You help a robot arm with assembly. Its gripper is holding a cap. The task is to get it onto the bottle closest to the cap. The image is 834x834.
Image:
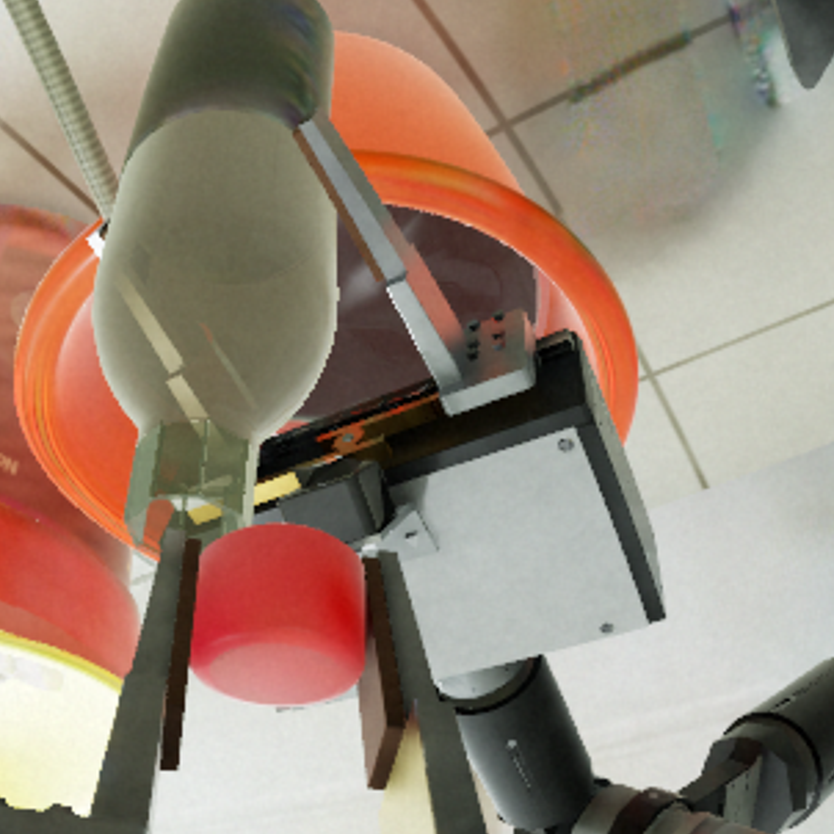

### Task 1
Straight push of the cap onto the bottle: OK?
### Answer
No. Shift the cap 18.7 mm to the left and 7.5 mm further from the camera. Then guide it straight on.
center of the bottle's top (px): (186, 532)
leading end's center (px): (281, 565)
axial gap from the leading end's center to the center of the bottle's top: 11.2 mm
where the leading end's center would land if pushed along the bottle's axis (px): (283, 517)
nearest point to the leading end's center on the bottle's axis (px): (181, 579)
